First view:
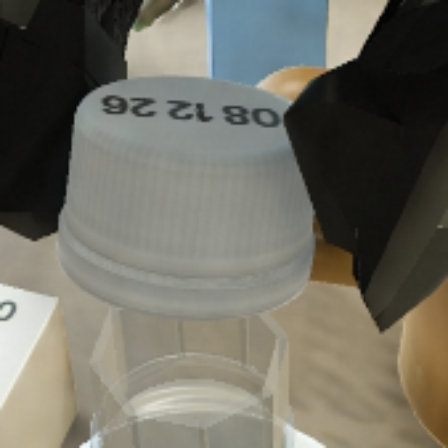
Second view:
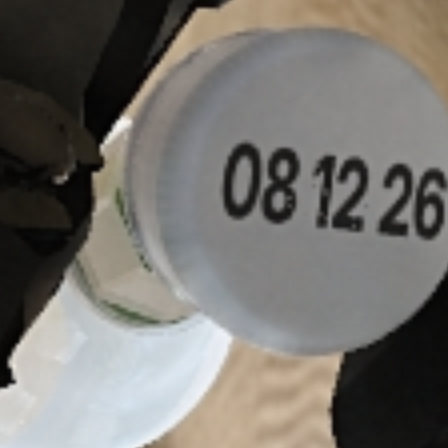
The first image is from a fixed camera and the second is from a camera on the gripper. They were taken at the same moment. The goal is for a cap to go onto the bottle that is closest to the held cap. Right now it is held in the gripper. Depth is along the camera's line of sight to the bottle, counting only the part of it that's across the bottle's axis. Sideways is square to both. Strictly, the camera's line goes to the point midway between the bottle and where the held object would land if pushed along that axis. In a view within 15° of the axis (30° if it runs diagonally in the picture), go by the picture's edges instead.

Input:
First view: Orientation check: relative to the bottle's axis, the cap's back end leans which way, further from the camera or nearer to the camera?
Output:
Further
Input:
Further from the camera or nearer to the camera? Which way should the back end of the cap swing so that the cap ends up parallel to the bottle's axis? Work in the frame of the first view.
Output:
Nearer
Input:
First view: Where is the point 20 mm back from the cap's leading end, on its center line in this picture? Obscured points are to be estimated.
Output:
x=198, y=119
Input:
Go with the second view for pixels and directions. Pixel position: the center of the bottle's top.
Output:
x=203, y=199
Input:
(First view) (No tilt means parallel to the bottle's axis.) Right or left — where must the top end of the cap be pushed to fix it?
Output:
It must be pushed to the left.
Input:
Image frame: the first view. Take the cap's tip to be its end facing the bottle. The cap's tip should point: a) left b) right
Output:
b
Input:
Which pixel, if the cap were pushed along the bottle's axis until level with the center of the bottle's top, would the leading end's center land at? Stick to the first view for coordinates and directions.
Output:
x=186, y=346
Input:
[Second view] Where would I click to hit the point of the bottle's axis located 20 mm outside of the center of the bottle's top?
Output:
x=278, y=156
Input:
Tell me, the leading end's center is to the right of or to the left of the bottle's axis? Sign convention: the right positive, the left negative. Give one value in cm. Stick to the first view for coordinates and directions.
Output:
-0.02
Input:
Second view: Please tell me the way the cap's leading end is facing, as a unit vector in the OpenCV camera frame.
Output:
[-0.28, 0.03, 0.96]
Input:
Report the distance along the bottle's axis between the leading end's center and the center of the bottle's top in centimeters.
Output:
1.54 cm
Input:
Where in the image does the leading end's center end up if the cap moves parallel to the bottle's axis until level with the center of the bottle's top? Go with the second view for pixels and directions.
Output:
x=205, y=204
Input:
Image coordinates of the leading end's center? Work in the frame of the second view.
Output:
x=261, y=172
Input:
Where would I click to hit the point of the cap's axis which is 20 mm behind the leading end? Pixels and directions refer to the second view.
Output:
x=323, y=189
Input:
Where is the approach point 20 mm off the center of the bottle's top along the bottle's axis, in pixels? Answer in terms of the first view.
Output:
x=181, y=245
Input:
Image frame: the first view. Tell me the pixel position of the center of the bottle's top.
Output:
x=188, y=349
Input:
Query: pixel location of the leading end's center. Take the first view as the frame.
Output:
x=181, y=267
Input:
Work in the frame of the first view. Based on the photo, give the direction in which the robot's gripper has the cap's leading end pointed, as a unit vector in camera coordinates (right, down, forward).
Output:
[-0.07, 0.90, 0.42]
